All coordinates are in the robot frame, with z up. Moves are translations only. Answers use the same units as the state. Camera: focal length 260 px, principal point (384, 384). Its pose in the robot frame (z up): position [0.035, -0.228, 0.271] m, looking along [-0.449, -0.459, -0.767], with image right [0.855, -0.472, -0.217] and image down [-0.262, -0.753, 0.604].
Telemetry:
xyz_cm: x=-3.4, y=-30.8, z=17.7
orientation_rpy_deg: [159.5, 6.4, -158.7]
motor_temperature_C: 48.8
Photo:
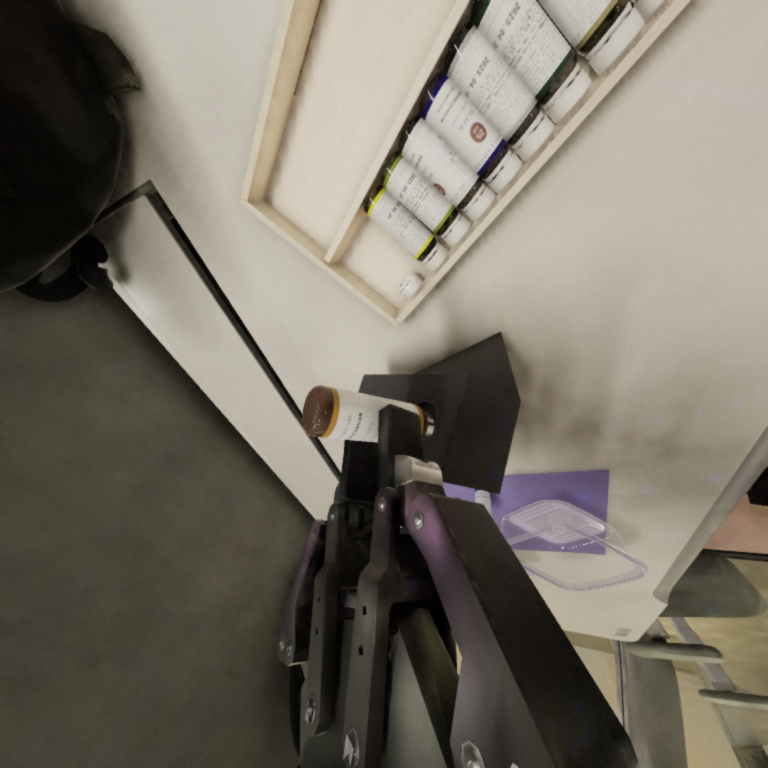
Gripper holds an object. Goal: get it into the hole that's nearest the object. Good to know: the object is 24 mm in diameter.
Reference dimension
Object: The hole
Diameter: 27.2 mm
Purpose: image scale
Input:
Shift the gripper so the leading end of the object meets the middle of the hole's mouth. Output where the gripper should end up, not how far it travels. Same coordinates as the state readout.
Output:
x=-4.1, y=-31.8, z=16.0

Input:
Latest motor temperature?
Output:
48.8 C
